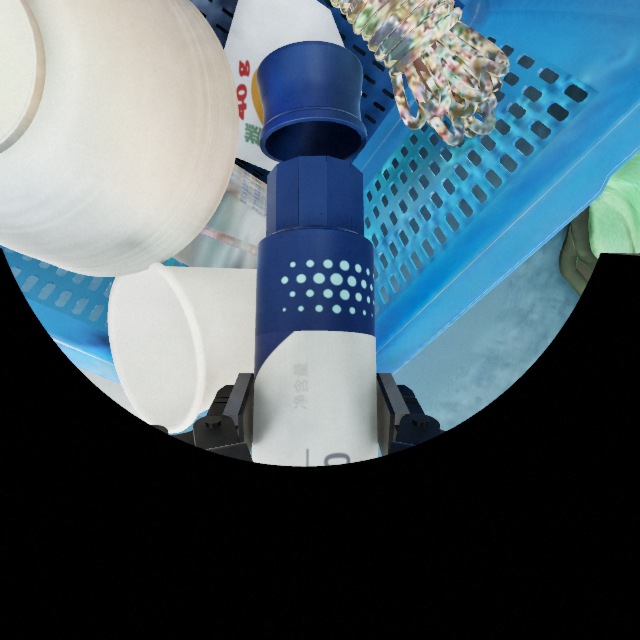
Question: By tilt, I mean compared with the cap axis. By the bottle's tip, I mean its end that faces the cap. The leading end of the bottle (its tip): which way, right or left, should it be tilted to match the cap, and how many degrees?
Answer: Left, 3°
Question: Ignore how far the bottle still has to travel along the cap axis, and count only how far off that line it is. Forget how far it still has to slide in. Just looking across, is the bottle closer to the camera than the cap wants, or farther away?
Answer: closer
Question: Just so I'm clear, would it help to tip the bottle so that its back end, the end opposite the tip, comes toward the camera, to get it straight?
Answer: No
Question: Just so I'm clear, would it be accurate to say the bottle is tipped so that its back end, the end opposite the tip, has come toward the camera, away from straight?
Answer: Yes
